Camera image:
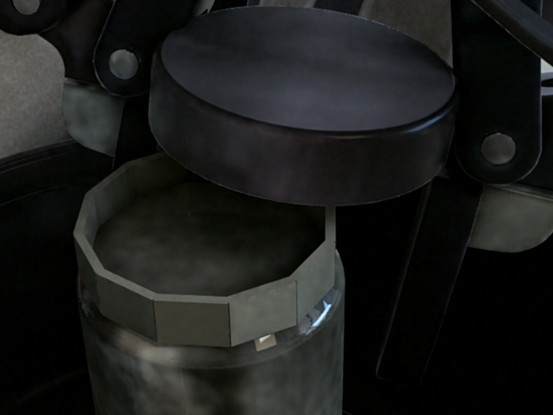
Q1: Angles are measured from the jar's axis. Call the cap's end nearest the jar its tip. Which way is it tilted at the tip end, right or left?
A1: left
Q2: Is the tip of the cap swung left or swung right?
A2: It's swung left.
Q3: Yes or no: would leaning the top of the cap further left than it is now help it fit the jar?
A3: yes
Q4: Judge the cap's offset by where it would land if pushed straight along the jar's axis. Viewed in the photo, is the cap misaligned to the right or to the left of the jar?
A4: Right
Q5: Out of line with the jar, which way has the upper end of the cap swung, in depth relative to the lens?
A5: Away from the lens
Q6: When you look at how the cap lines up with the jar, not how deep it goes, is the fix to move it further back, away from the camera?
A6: No
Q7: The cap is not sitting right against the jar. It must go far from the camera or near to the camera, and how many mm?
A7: Near to the camera, by 14 mm.
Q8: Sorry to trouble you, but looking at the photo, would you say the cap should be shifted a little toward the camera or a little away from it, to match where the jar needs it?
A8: toward
